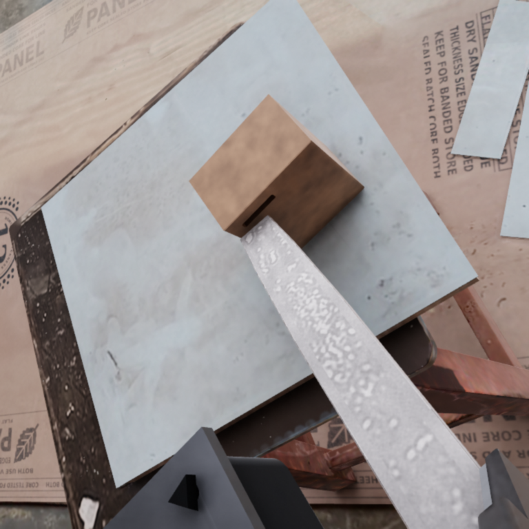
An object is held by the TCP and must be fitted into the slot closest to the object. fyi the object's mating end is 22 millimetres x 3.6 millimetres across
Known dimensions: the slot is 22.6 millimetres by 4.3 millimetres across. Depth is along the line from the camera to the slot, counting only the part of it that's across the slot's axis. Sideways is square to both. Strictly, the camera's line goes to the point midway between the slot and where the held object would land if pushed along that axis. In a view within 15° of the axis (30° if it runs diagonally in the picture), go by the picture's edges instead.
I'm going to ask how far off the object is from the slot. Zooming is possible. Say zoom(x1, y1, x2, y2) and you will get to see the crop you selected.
zoom(150, 140, 360, 350)
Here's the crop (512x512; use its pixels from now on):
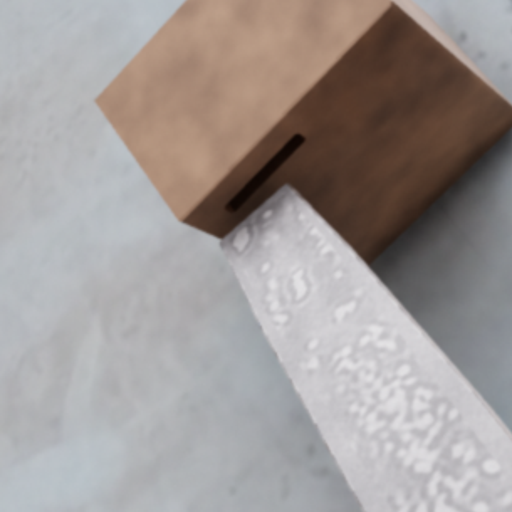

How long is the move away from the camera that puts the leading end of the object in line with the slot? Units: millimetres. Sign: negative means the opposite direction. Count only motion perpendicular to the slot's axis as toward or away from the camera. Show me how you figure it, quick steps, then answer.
Leading end at (256, 216), slot at (264, 173)
Gap along the axis ≈ 4.7 mm
Pushed straight in, it lands at (245, 201)
Its miss has a component of 10.4 px away from the camera
Scale that way ≈ 2.63 px/mm
Offset = 10.4 / 2.63 = 4.0 mm
Answer: -4.0

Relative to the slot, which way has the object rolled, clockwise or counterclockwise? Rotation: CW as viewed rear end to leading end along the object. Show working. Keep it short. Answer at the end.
Across its leading end, its midline runs from (221, 247) to (291, 185)
Matched to the slot, that would run from (226, 251) to (287, 181)
So it's rolled about 9° clockwise
Answer: clockwise

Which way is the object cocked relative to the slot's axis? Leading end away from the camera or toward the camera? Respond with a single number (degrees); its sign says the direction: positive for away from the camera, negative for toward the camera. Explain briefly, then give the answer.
If it were straight, the object would be seen about 58° from end-on
It's seen about 37° from end-on
Its rear end leans 58 - 37 = 21° toward the camera, so its leading end points away from the camera
Answer: 21

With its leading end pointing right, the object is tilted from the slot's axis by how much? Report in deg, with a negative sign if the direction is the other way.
0
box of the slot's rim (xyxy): [222, 132, 307, 214]
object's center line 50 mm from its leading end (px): (352, 350)
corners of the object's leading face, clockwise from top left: (217, 243), (287, 181), (295, 190), (225, 251)
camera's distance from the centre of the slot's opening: 28.3 cm
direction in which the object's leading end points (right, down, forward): [-0.36, -0.54, 0.76]
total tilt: 21°
